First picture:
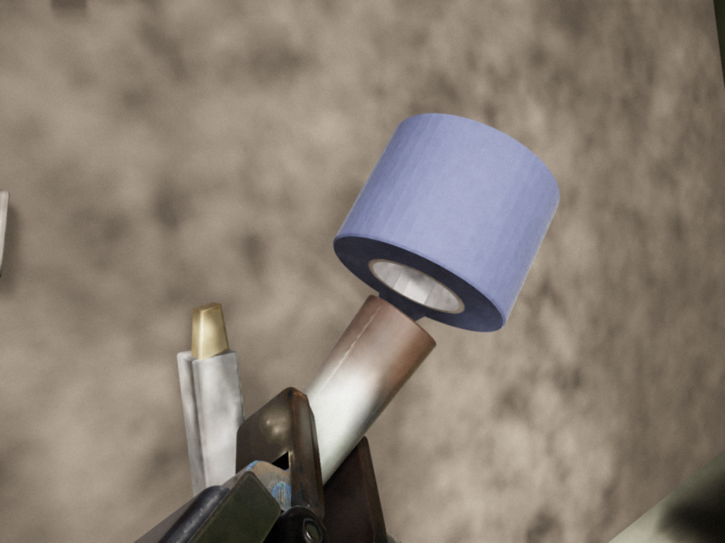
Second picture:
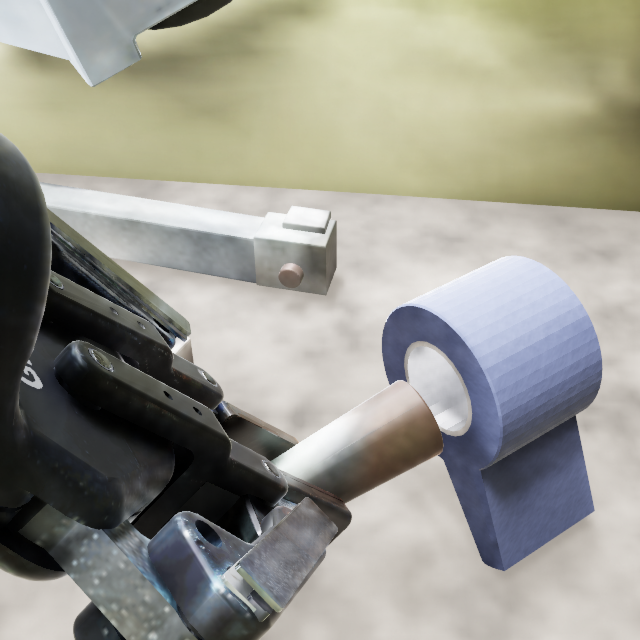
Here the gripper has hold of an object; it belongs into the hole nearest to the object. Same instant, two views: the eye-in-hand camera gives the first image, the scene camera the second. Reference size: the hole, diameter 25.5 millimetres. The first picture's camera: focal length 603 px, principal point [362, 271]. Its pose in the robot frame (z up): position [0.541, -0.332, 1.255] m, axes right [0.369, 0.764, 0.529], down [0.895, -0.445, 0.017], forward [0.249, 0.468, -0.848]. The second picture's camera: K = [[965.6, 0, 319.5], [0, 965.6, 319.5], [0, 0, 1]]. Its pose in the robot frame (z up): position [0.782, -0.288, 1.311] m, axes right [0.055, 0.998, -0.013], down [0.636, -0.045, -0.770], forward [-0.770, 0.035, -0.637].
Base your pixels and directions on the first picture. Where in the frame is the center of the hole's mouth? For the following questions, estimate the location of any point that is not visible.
[415, 287]
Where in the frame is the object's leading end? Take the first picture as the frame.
[403, 319]
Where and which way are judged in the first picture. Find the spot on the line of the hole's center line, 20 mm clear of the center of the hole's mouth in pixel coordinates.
[382, 353]
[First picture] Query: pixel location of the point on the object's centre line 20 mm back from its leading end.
[358, 379]
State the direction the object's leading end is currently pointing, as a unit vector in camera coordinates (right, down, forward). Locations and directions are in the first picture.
[0.60, -0.78, 0.15]
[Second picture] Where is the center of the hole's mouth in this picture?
[436, 388]
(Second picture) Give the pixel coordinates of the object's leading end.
[420, 416]
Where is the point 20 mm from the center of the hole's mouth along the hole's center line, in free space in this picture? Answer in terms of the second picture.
[379, 419]
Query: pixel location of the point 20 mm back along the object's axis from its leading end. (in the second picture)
[358, 452]
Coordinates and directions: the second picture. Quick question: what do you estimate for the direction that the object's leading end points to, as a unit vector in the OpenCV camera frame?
[0.85, -0.46, 0.25]
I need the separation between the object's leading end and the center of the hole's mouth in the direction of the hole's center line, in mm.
8
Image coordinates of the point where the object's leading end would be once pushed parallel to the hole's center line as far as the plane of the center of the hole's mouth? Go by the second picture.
[443, 403]
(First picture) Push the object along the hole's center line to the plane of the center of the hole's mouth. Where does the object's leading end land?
[416, 292]
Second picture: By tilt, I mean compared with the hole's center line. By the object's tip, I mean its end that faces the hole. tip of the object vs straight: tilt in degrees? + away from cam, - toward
-11.5°
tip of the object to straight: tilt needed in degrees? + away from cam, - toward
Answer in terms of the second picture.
+11.5°
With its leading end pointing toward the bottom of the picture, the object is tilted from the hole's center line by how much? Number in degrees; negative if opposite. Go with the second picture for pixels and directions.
-1.8
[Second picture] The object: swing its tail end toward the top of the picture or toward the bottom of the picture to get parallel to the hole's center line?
up
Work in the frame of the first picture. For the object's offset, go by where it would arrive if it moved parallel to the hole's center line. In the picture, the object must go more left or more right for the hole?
More left
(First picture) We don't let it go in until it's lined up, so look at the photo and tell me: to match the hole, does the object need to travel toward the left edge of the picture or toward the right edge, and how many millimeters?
Toward the left edge, 1 mm
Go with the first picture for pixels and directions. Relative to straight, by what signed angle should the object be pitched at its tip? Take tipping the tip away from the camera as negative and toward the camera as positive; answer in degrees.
-5.6°
